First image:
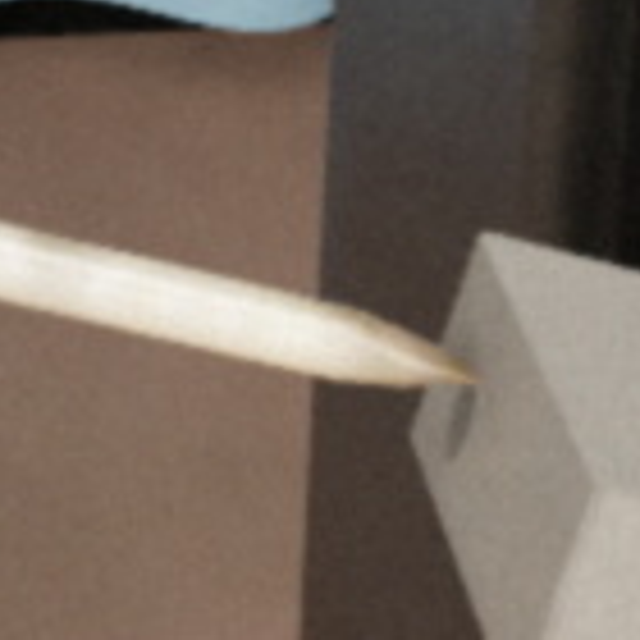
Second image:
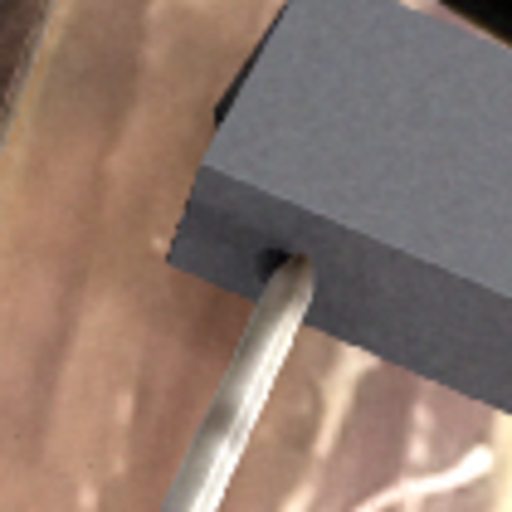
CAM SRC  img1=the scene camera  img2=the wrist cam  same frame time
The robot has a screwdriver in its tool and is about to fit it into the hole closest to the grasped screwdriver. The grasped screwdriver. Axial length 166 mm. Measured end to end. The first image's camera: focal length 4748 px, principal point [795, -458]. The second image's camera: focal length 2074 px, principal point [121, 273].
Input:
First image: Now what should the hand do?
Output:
Move the screwdriver 3 mm down in the image and 3 mm farther from the camera. Then guide it straight in.
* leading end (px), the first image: [472, 375]
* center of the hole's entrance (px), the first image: [460, 420]
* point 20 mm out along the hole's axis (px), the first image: [176, 349]
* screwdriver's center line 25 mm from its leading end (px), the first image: [112, 288]
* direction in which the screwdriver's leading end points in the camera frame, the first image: [0.93, 0.27, 0.26]
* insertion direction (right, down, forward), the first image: [0.92, 0.28, 0.27]
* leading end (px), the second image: [305, 257]
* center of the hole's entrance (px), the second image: [276, 269]
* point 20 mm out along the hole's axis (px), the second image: [220, 386]
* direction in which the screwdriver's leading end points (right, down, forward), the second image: [0.35, -0.61, 0.72]
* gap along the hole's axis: 1 mm
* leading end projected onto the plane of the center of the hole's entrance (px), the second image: [307, 252]
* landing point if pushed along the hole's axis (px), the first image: [484, 378]
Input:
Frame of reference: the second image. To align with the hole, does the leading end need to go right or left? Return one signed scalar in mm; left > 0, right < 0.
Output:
2
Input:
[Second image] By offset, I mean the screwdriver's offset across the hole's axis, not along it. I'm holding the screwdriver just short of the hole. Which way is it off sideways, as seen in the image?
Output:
Right.
